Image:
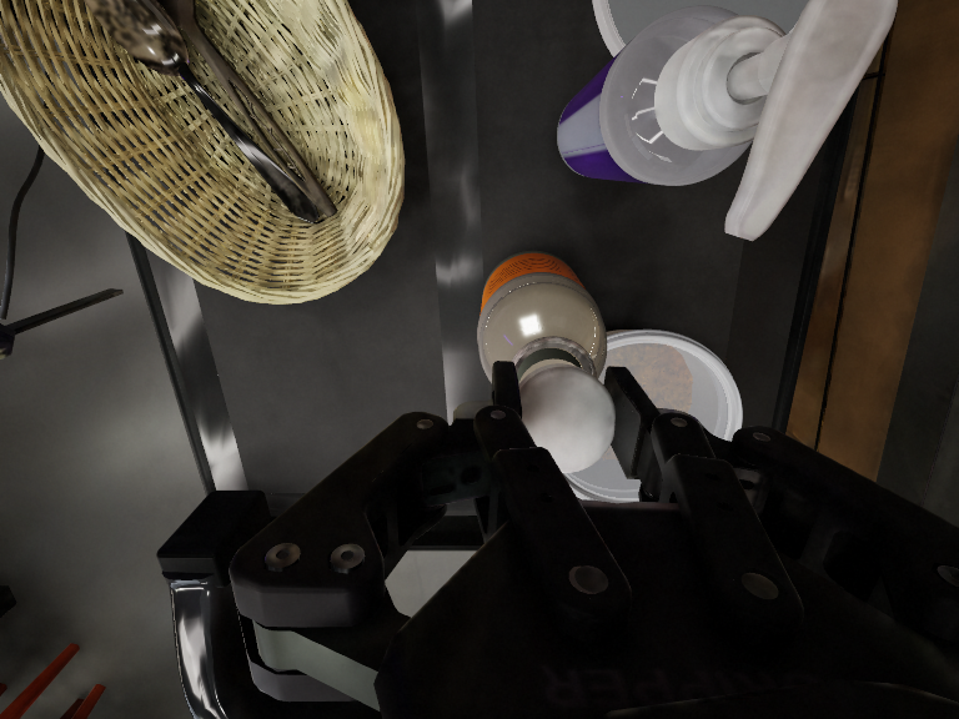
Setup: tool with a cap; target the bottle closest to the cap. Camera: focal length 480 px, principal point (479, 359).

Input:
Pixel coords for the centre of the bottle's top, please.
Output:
(553, 383)
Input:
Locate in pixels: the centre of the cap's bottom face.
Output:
(559, 415)
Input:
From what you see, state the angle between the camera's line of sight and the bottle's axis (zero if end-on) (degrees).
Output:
25°
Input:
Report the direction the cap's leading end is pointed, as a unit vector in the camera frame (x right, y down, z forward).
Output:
[0.03, -0.10, 0.99]
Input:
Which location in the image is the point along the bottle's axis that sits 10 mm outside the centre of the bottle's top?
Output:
(555, 394)
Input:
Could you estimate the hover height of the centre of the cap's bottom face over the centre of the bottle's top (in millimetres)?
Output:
24.3 mm
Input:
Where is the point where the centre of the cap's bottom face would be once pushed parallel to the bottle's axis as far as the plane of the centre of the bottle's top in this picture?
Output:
(552, 385)
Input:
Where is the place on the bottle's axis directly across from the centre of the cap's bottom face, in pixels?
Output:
(560, 413)
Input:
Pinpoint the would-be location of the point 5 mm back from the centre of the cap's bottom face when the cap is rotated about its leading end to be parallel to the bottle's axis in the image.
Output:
(561, 422)
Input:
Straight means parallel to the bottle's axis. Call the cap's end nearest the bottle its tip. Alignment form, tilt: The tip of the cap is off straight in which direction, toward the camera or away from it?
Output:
The tip is off straight by 15° away from the camera.
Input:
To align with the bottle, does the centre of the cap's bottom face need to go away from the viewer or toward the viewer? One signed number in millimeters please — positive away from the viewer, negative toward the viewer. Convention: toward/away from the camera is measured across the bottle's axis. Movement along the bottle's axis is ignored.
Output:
-0.7
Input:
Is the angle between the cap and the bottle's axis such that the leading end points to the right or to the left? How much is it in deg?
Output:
left, 5°
